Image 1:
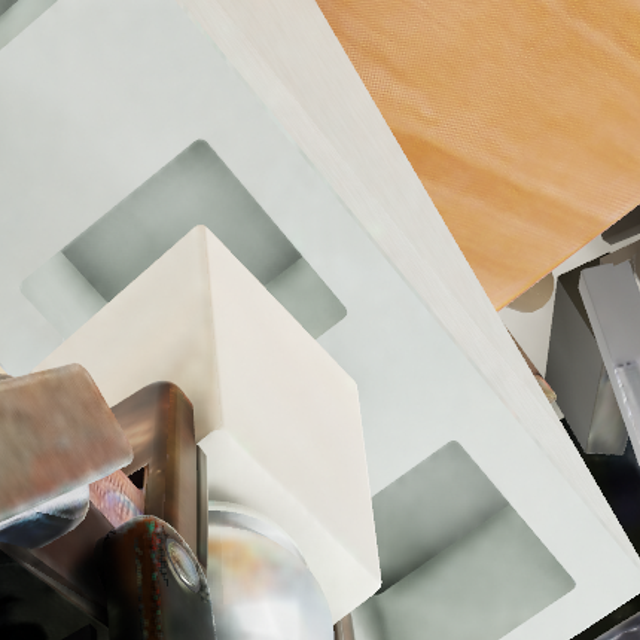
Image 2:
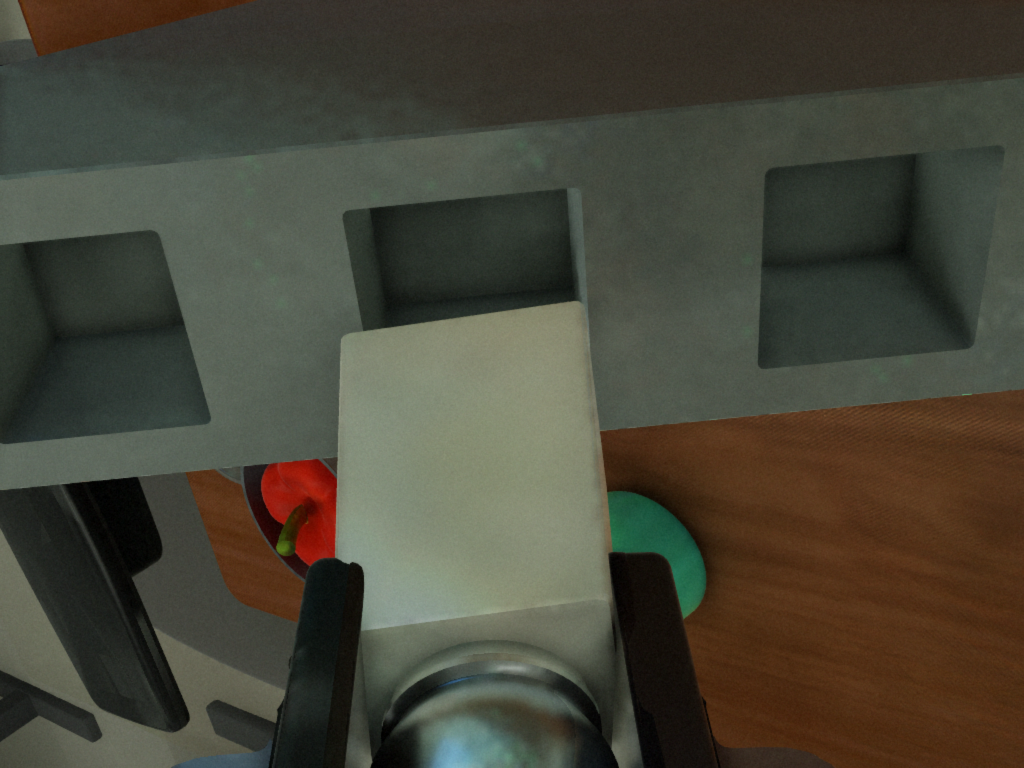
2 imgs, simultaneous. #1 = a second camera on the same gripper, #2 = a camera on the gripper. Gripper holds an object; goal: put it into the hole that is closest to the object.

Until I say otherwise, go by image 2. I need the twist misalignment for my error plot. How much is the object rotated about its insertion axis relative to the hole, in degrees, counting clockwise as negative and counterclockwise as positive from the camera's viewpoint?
3°

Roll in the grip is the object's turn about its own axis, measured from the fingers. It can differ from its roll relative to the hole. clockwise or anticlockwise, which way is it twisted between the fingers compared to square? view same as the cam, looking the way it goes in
anticlockwise

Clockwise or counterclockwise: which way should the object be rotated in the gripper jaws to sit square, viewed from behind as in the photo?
Clockwise

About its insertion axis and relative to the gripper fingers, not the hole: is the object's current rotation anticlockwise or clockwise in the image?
anticlockwise
